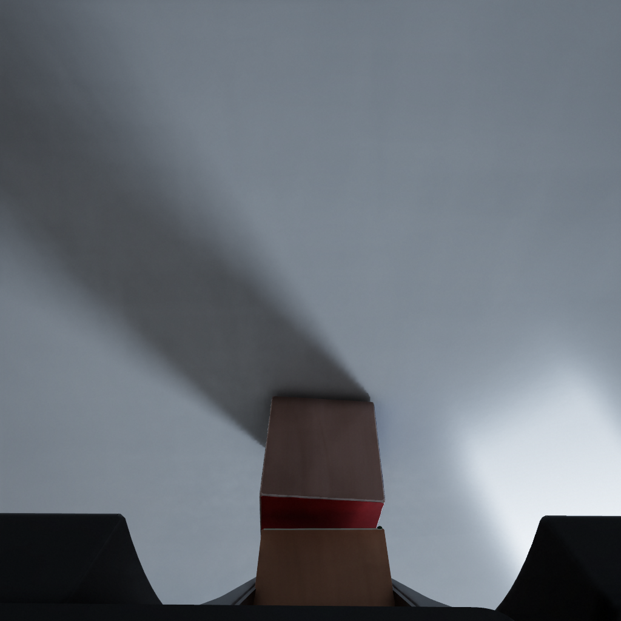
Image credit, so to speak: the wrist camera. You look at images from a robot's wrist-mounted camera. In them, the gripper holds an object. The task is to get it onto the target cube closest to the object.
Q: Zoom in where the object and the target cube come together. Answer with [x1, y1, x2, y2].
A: [250, 361, 510, 621]
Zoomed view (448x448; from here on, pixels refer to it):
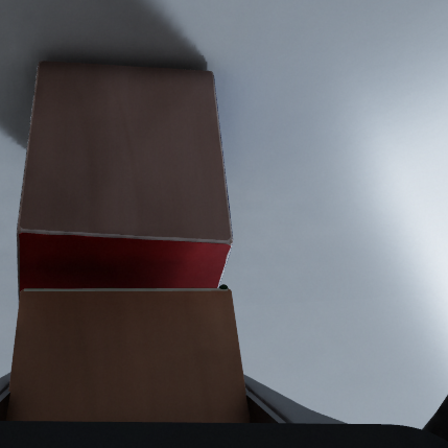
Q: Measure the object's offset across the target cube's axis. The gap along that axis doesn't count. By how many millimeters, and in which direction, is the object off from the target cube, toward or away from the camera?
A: 6 mm away from the camera
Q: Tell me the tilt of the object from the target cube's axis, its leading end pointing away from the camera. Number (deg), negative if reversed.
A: 8
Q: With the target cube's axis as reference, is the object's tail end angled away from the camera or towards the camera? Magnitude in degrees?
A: towards, 8°
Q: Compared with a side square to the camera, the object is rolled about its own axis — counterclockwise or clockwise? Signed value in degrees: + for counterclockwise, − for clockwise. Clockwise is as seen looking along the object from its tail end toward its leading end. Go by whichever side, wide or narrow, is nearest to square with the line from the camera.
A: 0
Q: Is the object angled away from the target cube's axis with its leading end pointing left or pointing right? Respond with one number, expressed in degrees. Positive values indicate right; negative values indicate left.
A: -1
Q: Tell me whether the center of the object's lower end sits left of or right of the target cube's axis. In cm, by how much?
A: right, 0.2 cm
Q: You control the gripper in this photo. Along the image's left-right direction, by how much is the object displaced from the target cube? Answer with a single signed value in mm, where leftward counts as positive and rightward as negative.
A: -2 mm
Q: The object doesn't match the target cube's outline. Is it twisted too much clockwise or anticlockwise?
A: anticlockwise
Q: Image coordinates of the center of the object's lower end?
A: [126, 343]
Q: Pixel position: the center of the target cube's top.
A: [117, 289]
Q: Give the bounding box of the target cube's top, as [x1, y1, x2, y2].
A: [14, 230, 235, 340]
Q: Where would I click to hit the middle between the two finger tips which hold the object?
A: [120, 392]
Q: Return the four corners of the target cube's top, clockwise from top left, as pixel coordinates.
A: [14, 230], [235, 242], [204, 340], [17, 330]
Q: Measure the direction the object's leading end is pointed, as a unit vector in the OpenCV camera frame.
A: [0.01, -0.50, 0.87]
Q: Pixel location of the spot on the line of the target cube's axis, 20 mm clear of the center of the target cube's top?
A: [116, 403]
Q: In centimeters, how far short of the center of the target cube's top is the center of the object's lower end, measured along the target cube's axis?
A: 0.8 cm
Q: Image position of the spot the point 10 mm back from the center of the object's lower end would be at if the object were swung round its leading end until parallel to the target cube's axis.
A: [126, 401]
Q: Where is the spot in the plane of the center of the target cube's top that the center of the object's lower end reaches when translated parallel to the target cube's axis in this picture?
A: [126, 303]
